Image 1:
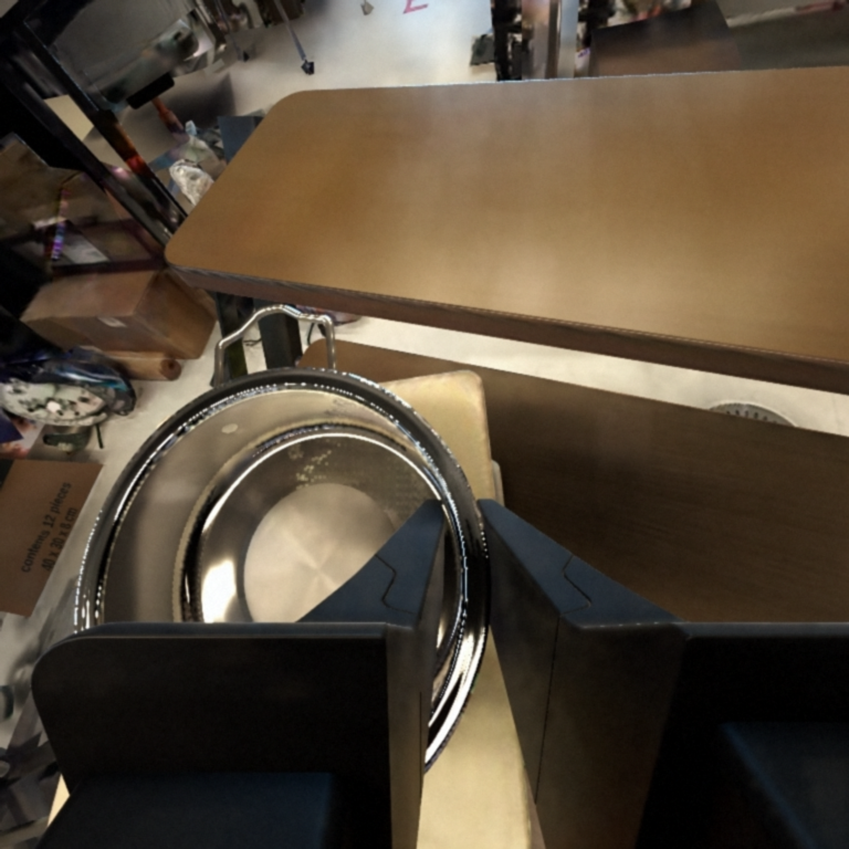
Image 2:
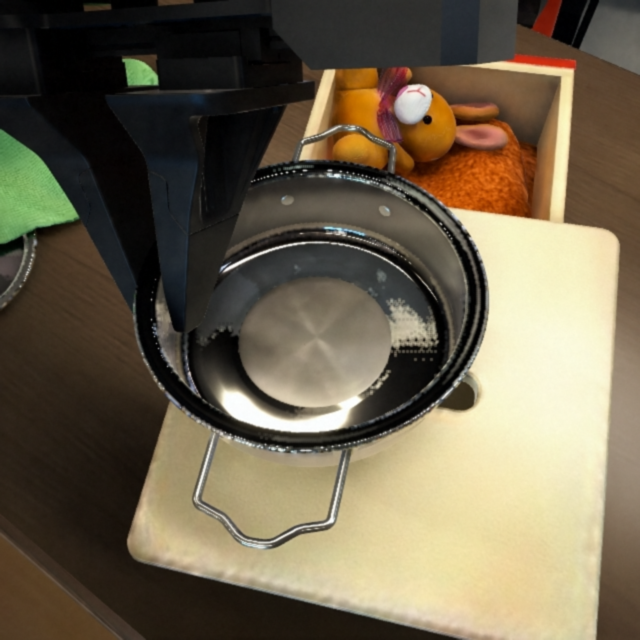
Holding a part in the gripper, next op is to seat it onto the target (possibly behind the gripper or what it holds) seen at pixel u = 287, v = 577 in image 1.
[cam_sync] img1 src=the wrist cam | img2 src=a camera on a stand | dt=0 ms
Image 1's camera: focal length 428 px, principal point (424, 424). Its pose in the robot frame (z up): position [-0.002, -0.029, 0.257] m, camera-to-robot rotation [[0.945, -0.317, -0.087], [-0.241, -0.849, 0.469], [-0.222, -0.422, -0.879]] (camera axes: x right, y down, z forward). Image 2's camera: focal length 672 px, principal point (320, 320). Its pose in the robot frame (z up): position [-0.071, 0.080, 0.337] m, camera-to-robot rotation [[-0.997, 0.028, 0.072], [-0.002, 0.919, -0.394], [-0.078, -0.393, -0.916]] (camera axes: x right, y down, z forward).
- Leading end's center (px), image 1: (321, 568)
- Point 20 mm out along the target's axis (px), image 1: (254, 570)
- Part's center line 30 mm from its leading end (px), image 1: (262, 575)
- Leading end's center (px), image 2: (314, 339)
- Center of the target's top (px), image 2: (388, 380)
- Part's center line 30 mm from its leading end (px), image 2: (309, 284)
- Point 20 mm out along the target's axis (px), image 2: (389, 361)
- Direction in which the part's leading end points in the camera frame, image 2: [0.04, 0.54, 0.84]
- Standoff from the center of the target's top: 24 mm
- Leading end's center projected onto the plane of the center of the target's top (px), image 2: (320, 364)
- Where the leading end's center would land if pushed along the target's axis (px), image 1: (352, 577)
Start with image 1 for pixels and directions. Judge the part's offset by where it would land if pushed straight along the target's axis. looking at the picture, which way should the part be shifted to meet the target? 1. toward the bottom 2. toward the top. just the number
1
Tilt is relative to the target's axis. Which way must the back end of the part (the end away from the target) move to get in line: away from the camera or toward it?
Away from the camera
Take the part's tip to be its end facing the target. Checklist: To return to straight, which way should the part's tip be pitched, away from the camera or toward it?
The tip should be pitched 3° toward the camera.
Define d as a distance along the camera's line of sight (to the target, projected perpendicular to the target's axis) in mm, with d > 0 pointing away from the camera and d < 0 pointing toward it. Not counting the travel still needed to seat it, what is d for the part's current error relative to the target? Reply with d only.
-24
